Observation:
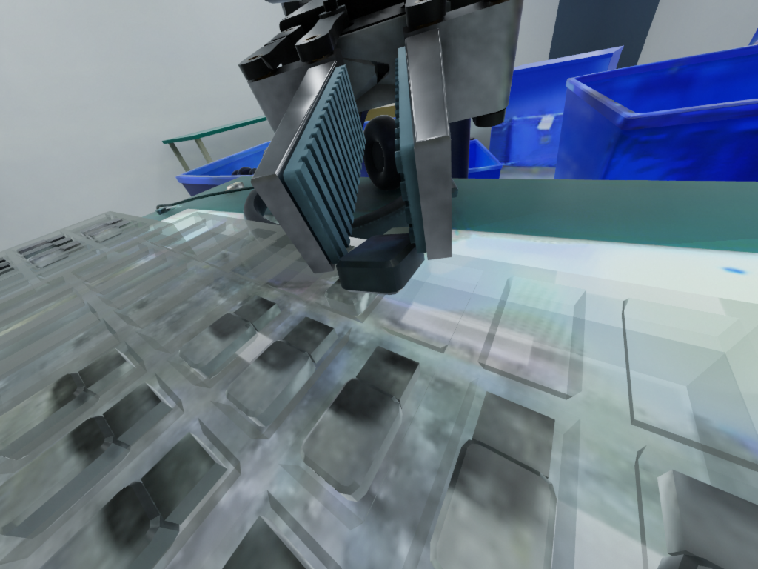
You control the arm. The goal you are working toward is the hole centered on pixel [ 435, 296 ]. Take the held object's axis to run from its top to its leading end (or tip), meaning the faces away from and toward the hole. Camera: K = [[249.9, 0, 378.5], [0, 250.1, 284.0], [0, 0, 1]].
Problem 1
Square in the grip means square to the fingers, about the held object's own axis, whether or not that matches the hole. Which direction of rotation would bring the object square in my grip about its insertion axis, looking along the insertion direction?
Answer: Counterclockwise
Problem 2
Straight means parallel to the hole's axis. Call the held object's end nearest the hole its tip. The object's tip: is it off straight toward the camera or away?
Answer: Toward, by 13°.
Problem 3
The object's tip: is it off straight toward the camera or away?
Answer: Toward, by 13°.
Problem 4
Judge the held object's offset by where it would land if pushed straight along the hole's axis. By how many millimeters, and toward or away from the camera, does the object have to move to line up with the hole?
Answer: 7.6 mm away from the camera.
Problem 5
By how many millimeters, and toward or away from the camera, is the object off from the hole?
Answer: 7.6 mm toward the camera.
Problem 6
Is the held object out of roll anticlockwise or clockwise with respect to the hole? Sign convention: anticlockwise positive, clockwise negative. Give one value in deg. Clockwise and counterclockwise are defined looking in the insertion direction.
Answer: 8
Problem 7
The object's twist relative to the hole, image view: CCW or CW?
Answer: CCW
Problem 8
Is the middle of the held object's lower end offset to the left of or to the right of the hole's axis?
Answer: left
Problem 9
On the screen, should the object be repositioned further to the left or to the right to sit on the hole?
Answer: It should be repositioned further to the right.
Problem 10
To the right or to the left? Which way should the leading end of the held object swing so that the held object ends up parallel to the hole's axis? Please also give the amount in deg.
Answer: left, 1°
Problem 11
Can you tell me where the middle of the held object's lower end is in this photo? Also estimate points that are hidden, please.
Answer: (394, 266)
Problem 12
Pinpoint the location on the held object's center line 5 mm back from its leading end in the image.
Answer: (391, 247)
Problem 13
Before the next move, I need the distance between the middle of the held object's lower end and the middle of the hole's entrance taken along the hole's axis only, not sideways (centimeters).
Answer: 1.83 cm
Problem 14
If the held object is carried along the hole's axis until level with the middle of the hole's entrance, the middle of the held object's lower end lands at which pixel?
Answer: (402, 316)
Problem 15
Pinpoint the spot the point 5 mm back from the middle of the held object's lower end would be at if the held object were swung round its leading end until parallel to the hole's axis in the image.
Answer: (391, 249)
